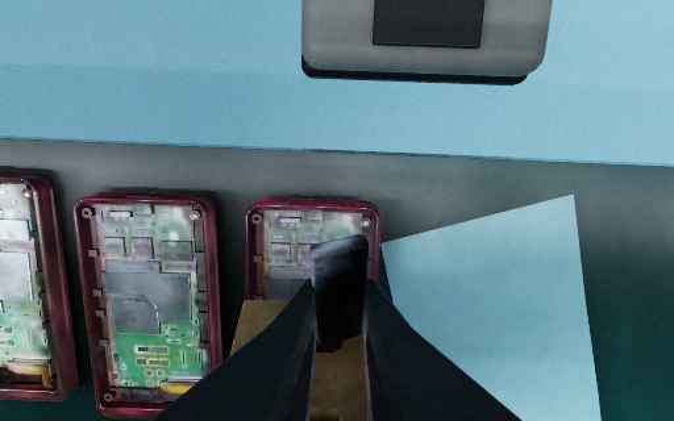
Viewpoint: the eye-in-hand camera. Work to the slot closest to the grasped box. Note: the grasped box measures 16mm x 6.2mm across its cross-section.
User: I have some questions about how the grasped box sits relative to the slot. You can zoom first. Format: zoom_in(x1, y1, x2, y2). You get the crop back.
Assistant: zoom_in(250, 220, 420, 390)
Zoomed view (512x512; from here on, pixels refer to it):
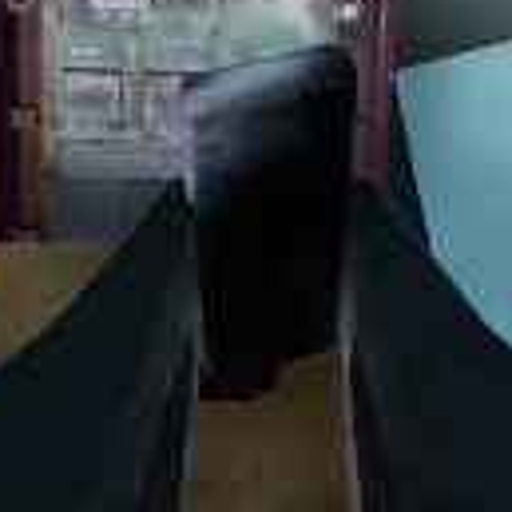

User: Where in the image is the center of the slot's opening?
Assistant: (201, 364)

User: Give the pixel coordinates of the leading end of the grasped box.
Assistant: (270, 351)

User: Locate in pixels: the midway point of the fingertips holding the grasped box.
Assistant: (272, 223)

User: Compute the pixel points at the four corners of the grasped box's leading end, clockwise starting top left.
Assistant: (196, 350), (327, 312), (343, 352), (209, 392)

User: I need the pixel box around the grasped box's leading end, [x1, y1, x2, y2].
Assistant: [196, 312, 343, 392]

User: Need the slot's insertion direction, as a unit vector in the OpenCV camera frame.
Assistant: [-0.01, 0.75, 0.66]

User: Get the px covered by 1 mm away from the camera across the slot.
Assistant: 7.9

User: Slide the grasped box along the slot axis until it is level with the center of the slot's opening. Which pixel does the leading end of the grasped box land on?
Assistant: (269, 369)

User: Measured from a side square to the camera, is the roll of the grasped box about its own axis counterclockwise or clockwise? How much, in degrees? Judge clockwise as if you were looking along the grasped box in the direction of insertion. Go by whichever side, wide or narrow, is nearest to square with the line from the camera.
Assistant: Counterclockwise, 17.8°

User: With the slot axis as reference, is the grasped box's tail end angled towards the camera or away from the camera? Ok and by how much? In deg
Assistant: Away, 0.4°

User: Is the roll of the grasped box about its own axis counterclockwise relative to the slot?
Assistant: Yes

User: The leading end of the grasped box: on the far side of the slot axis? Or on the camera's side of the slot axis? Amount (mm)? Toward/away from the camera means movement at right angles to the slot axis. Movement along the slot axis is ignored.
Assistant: Camera's side, 1 mm

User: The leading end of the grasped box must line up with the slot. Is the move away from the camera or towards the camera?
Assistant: Away

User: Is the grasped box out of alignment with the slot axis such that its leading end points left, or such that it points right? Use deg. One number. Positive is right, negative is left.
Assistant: 0.9

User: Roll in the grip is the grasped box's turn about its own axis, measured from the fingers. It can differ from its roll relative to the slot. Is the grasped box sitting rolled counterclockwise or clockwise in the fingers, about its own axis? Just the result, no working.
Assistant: Counterclockwise
